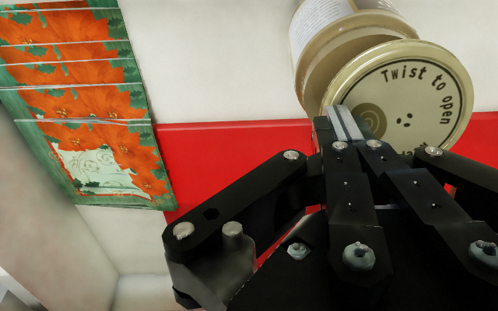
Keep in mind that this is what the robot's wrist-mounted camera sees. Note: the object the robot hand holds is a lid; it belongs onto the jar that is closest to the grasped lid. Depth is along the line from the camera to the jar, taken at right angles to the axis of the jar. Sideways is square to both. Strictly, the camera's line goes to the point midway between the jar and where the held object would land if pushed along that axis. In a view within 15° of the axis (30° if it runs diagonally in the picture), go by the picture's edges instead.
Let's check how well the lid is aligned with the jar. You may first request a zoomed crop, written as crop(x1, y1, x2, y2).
crop(218, 0, 498, 280)
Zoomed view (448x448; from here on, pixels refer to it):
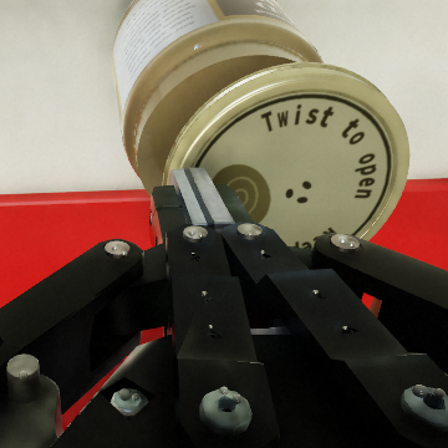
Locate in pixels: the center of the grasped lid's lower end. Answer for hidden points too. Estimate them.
[277, 179]
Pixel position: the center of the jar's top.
[235, 150]
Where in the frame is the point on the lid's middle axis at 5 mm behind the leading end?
[282, 186]
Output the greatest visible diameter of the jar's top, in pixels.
211
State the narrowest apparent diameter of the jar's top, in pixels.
159
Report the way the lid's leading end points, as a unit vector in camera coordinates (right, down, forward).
[0.02, -0.55, 0.84]
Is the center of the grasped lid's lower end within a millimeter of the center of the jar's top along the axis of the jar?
No
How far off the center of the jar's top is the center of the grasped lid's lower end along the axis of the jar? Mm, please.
15 mm
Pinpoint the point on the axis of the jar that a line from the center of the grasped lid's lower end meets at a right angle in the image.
[246, 176]
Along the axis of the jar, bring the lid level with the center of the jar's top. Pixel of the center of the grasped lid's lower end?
[264, 152]
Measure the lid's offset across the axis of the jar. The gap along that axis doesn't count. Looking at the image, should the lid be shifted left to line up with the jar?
Yes
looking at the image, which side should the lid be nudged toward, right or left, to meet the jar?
left
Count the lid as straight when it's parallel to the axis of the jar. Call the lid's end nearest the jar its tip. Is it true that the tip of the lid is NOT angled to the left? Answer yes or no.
no
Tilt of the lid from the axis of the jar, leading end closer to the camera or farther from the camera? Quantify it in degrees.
8.0° farther
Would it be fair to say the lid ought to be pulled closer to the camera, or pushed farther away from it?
pulled
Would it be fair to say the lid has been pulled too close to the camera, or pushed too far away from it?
pushed
